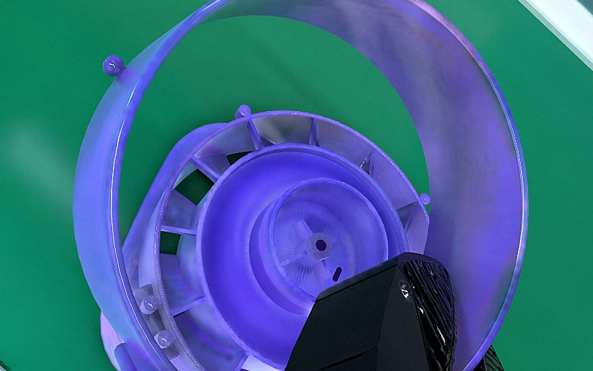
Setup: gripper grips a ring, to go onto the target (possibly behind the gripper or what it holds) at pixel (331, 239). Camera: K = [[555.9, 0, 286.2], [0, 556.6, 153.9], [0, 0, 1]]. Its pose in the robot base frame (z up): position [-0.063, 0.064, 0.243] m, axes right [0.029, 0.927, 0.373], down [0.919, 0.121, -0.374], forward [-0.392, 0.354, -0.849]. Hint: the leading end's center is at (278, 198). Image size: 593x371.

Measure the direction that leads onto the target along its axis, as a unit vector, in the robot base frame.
[0.00, 0.00, -1.00]

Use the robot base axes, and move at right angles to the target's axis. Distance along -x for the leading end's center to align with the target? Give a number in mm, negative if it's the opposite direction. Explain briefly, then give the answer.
Move right ≈ 30.2 mm, along [0.03, 1.00, 0.00]
Move toward the bottom of the picture ≈ 5.0 mm, along [1.00, -0.03, 0.00]
x: 30.2 × 0.03 + 5.0 × 1.0 = 5.9 mm
Final answer: -5.9

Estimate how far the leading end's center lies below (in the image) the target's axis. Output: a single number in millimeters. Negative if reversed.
-5.0

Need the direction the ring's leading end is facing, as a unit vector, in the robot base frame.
[-0.31, -0.04, -0.95]

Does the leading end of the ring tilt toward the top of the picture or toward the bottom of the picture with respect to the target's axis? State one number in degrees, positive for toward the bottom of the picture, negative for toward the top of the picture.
-18

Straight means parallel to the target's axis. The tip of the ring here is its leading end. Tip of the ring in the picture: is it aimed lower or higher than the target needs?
higher

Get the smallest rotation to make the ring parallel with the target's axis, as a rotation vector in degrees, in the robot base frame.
[2, -18, 0]

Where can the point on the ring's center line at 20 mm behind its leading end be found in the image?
(304, 199)

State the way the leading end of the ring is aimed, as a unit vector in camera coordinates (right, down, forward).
[-0.40, 0.06, 0.91]

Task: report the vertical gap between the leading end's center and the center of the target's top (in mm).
21.9

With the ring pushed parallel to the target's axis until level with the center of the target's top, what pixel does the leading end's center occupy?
(256, 217)

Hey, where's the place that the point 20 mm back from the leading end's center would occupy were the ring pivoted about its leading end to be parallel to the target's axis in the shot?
(302, 178)

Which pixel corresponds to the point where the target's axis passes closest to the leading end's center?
(359, 223)

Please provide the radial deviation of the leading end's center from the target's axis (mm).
30.6
